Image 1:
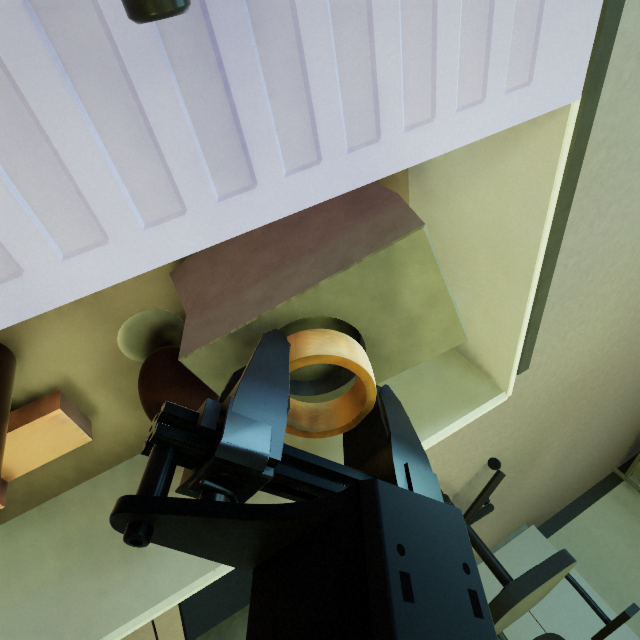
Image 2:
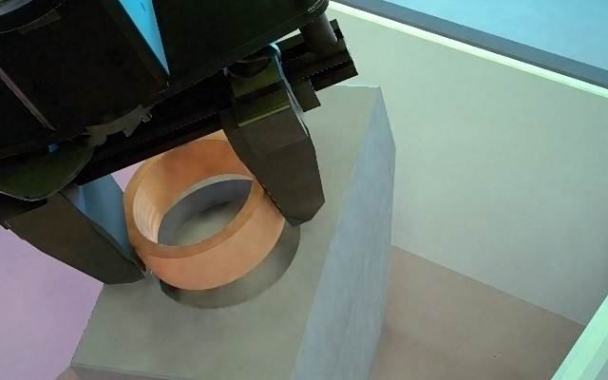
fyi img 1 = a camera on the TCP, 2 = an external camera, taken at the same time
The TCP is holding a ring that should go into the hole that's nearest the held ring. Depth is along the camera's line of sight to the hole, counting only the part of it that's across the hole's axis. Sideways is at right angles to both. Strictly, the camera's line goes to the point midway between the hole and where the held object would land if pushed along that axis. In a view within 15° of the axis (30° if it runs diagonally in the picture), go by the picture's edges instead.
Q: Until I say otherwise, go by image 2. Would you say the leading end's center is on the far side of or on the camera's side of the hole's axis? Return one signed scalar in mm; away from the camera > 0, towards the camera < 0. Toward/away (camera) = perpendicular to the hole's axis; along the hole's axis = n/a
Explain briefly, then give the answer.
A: Image 2: leading end at x=214, y=224, hole at x=223, y=241
Image 1: leading end at x=316, y=371, hole at x=314, y=359
Let g be the gap along the axis, d the offset away from image 2's camera, and s the offset to the right in image 2
s ≈ -0.3 mm
In image 2 it looks 5.0 mm out along the axis: 0.63 g + 0.77 d = 5.0
In image 1 it looks 4.8 mm out along the axis: 0.69 g - 0.62 d + 0.39 s = 4.8
Solving: g = 7.5 mm, d = 0.4 mm
So: +0.4
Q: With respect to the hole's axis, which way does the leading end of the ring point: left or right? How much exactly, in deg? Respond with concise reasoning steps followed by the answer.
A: Leading end at x=214, y=224
10 mm back along its center line: x=199, y=202
If it were straight, that would be at x=203, y=201
The difference has a component of 4.0 px left
At about 3.96 px/mm, that's 4.0 / 3.96 = 1.0 mm
Its rear end leans asin(1.0 / 10) = 6° that way, so its leading end points right
So: Right, 6°
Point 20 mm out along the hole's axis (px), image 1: x=322, y=397
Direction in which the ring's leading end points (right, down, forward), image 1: [-0.08, -0.55, 0.83]
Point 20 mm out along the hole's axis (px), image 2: x=202, y=195
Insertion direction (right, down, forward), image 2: [0.22, 0.61, 0.76]
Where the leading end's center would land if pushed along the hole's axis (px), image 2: x=222, y=240
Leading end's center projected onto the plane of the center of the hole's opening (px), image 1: x=313, y=358
